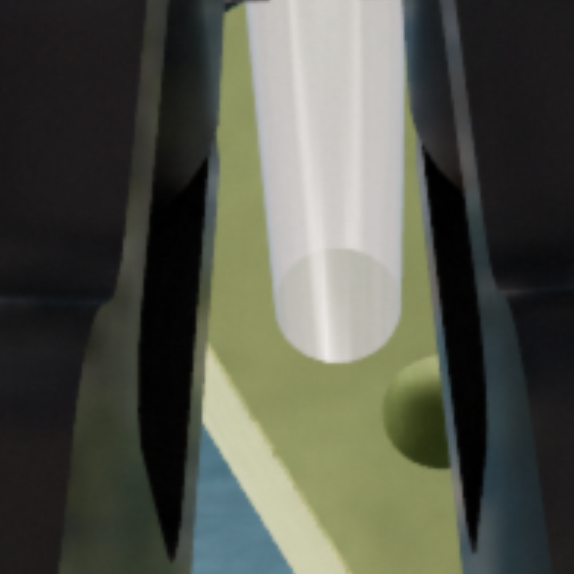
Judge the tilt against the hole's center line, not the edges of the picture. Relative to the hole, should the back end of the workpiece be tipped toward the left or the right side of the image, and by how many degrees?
Toward the left side, 3.2 degrees

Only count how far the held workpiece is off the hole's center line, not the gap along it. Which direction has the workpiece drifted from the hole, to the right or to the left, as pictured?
It has drifted to the left.

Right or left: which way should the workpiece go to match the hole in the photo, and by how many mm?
Right, 8.4 mm
